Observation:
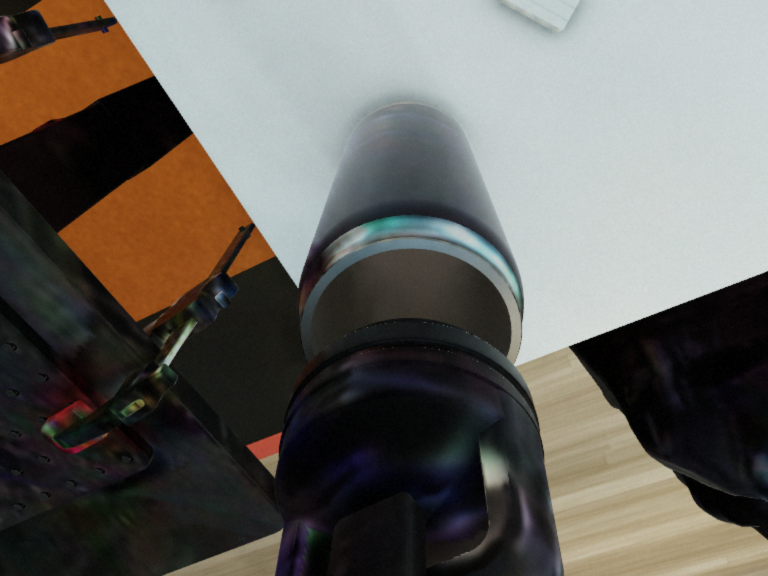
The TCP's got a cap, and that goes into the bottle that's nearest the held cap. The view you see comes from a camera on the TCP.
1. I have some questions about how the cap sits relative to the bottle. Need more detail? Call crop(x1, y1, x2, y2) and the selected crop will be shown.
crop(210, 100, 660, 550)
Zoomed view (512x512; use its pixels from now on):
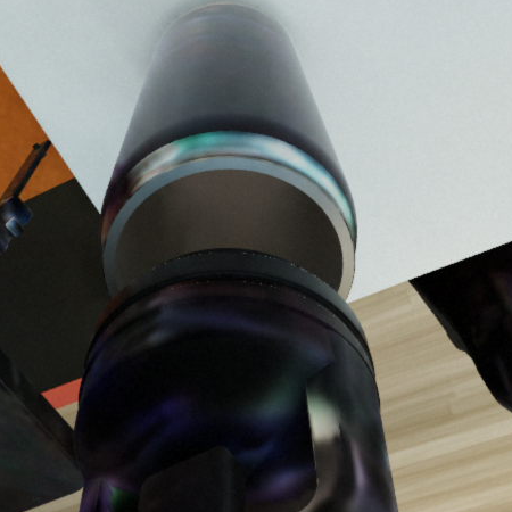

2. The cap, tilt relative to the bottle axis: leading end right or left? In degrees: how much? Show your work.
Leading end at [228, 351]
30 mm back along its center line: [227, 431]
If it were straight, that would be at [229, 434]
The difference has a component of 2.1 px left
At about 4.07 px/mm, that's 2.1 / 4.07 = 0.5 mm
Its back end leans asin(0.5 / 30) = 1° that way, so its leading end points right
Answer: 1 degree right

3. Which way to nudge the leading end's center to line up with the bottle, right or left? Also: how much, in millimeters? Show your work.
Leading end at [228, 351], bottle at [227, 272]
Gap along the axis ≈ 21.5 mm
Pushed straight in, it lands at [227, 305]
Its miss has a component of 1.0 px left
Scale that way ≈ 3.21 px/mm
Offset = 1.0 / 3.21 = 0.3 mm
Answer: 0.3 mm right

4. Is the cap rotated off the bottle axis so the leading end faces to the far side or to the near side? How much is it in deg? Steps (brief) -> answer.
If it were straight, the cap would be seen about 41° from end-on
It's seen about 40° from end-on
Its back end leans 41 - 40 = 1° to the near side, so its leading end points to the far side
Answer: 1 degree to the far side

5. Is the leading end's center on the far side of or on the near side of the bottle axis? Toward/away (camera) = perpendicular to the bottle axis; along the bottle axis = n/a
far side
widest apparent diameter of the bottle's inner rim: 229 px
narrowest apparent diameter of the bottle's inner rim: 190 px
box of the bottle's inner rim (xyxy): [114, 168, 343, 359]
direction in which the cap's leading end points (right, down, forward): [0.05, -0.47, 0.88]
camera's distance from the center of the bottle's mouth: 19.6 cm
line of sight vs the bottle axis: 34 degrees
